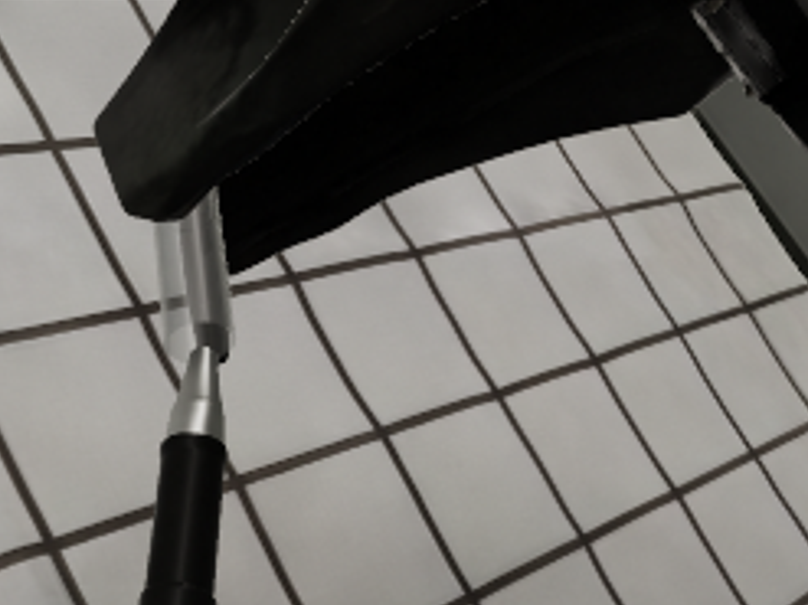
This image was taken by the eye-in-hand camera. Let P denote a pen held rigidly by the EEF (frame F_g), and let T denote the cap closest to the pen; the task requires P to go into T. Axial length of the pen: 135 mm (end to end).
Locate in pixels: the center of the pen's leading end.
(204, 353)
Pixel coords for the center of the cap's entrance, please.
(199, 343)
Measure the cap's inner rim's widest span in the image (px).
67 px
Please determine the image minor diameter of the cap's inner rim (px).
38 px
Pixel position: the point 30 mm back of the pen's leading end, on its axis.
(183, 552)
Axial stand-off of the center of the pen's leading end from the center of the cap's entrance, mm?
4 mm
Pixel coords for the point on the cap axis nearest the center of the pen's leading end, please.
(202, 368)
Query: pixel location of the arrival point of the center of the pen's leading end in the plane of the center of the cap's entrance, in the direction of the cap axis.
(201, 327)
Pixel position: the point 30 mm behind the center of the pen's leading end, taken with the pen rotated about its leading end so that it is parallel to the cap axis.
(226, 556)
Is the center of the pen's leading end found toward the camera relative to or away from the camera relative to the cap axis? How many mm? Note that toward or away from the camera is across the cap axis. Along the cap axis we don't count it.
Toward, 3 mm
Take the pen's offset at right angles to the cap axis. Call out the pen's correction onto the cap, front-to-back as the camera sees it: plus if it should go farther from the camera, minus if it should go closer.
+3 mm
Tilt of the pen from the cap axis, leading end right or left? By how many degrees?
Right, 9.8°
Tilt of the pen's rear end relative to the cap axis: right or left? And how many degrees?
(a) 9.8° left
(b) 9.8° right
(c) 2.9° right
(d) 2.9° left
a
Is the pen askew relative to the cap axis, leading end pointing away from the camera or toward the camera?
Away
